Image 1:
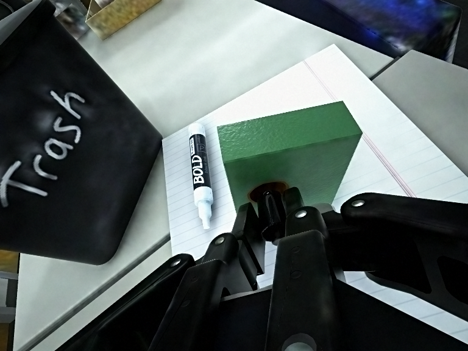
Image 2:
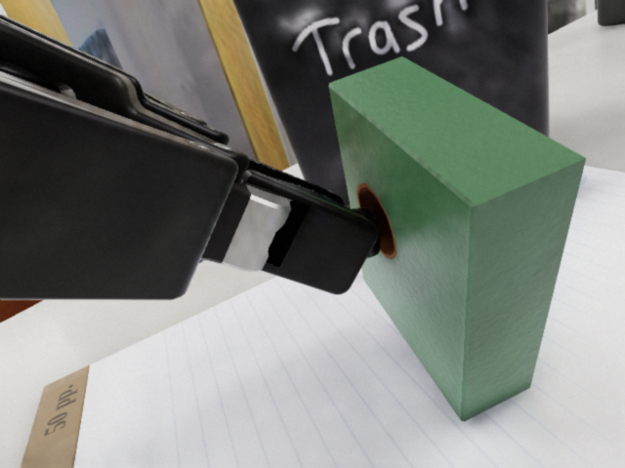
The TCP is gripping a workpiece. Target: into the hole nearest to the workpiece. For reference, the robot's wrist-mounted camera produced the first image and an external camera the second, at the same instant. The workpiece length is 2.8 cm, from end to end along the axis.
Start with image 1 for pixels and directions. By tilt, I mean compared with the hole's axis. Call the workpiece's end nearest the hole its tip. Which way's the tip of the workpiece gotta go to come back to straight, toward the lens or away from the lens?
Toward
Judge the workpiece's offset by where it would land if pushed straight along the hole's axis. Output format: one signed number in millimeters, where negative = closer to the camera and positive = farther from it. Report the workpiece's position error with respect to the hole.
2.7
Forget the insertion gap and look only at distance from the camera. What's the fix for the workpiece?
Move it toward the camera.
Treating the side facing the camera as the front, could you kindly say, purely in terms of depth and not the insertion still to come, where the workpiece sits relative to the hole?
Behind it
